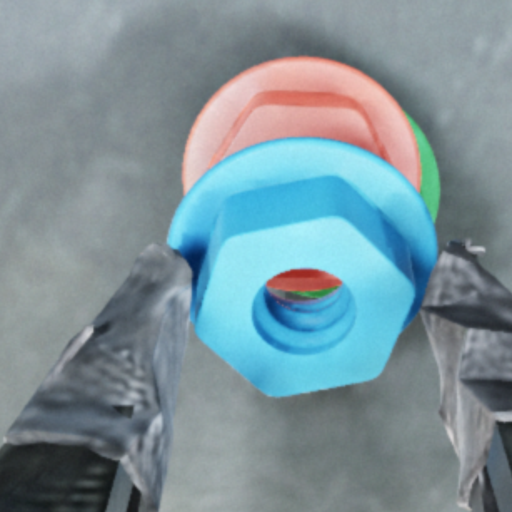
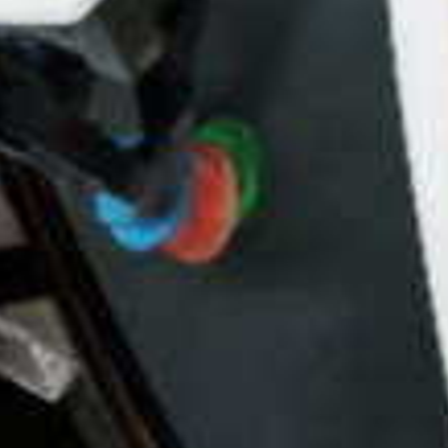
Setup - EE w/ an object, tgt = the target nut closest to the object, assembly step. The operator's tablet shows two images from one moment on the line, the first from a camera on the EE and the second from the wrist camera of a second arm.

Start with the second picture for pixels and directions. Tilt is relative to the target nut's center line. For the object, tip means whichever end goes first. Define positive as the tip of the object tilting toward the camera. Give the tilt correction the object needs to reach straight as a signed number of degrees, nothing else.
5
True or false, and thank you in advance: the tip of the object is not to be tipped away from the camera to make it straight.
True
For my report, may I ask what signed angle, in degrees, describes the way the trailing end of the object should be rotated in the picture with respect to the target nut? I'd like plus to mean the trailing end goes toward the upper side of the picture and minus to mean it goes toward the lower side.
-15°
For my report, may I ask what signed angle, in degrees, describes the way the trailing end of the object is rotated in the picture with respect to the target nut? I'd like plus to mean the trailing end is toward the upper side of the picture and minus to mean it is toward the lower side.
+15°
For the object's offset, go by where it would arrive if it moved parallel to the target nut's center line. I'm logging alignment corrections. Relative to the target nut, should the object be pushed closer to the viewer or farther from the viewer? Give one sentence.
It should be pushed farther from the viewer.
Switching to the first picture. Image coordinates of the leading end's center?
(302, 254)
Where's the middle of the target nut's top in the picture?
(303, 194)
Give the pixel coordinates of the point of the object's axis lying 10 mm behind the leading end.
(303, 299)
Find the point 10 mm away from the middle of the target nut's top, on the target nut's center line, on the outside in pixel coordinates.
(305, 212)
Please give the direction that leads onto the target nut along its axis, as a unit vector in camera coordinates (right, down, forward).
[-0.02, -0.21, 0.98]
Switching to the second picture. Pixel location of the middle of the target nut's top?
(169, 205)
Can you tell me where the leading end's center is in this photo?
(153, 187)
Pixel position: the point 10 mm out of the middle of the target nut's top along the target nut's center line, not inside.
(145, 208)
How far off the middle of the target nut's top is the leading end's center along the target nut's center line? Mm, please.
9 mm
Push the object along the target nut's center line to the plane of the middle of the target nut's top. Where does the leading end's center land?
(174, 185)
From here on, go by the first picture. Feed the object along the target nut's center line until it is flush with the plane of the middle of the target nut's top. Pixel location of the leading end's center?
(301, 236)
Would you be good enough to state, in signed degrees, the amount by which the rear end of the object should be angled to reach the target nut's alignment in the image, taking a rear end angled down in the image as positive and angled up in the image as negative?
-16°
